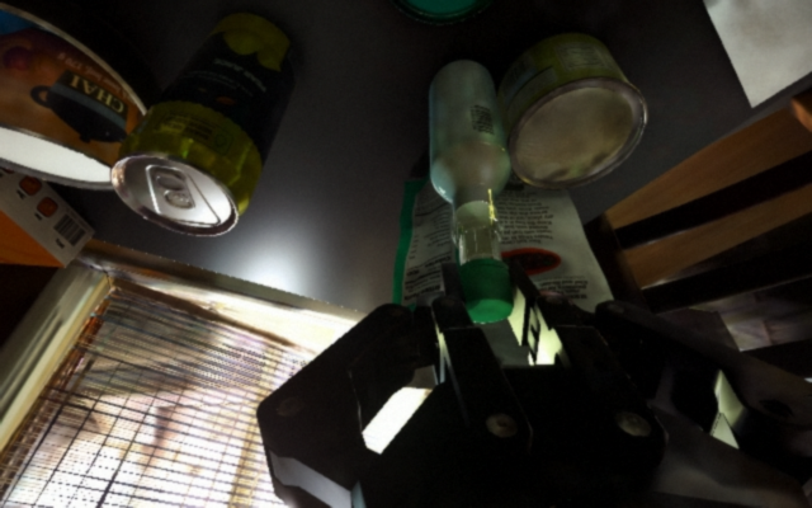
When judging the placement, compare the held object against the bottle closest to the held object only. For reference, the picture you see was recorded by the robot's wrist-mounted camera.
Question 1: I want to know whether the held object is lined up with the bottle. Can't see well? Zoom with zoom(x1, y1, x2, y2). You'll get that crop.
zoom(410, 190, 550, 330)
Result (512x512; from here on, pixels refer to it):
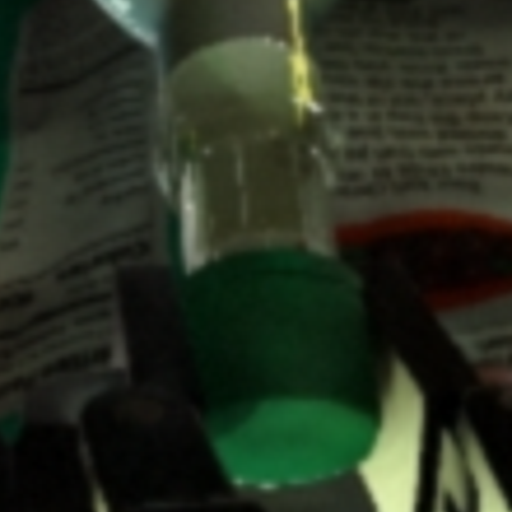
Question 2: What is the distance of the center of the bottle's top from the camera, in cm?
17.8 cm
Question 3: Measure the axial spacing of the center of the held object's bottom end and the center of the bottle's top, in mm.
9.1
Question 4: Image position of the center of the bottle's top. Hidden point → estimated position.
(261, 273)
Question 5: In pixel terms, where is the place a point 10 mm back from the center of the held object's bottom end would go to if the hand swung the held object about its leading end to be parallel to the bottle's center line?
(272, 371)
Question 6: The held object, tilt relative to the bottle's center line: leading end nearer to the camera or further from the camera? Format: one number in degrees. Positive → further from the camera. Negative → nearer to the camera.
0
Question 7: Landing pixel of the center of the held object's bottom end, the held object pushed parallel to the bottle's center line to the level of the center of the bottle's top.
(257, 243)
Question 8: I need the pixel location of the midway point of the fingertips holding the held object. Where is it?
(254, 333)
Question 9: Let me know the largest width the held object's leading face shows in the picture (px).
198
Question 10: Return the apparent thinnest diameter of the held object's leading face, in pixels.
104
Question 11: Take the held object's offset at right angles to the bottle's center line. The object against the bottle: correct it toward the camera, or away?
away
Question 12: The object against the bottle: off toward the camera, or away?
toward the camera
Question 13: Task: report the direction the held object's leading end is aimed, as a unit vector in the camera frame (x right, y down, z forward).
[0.02, -0.81, 0.59]
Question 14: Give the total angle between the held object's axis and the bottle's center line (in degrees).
0
